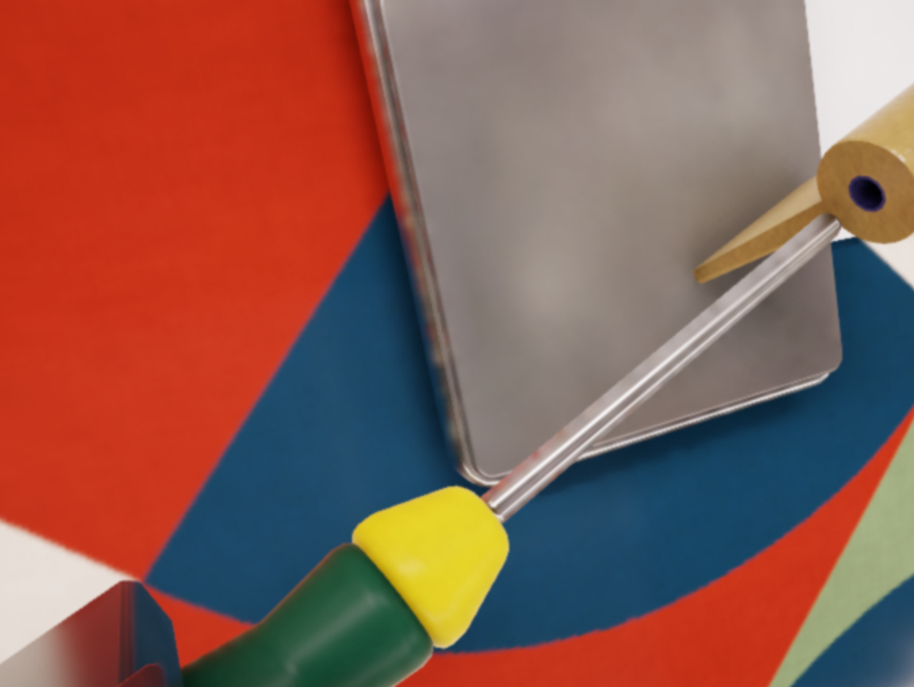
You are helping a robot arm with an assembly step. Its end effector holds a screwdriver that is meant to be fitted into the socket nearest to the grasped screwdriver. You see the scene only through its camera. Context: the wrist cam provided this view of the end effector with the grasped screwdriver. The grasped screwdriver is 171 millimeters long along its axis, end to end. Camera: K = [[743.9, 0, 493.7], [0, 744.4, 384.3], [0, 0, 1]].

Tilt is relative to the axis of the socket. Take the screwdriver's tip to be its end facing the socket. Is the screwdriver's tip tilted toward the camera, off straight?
No.
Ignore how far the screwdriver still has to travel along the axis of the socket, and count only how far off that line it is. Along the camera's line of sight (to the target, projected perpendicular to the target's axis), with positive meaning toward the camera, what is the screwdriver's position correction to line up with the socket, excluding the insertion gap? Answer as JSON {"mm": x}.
{"mm": 7.3}
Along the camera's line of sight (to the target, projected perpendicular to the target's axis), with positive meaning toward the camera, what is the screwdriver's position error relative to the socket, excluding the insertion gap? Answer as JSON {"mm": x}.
{"mm": -7.3}
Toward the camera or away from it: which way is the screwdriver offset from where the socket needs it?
Away
